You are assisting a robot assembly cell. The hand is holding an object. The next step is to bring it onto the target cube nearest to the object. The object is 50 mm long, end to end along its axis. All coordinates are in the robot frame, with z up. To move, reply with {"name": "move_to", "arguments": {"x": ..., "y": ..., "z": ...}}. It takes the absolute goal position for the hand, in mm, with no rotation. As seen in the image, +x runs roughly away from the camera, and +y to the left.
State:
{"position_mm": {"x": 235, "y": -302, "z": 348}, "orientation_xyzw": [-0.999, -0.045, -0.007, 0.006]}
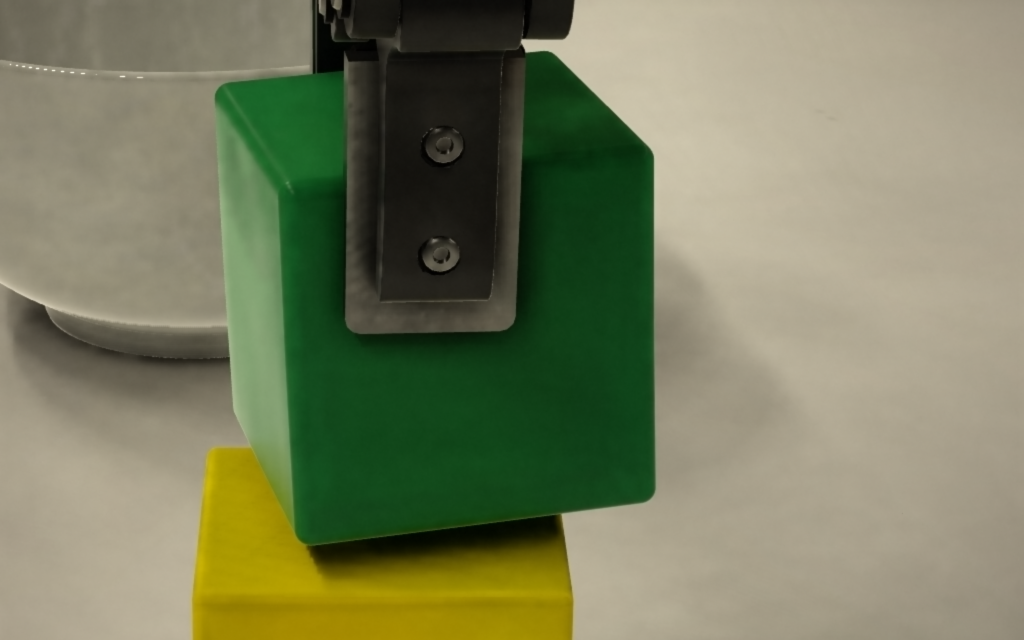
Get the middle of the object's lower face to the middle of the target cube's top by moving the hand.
{"name": "move_to", "arguments": {"x": 227, "y": -294, "z": 343}}
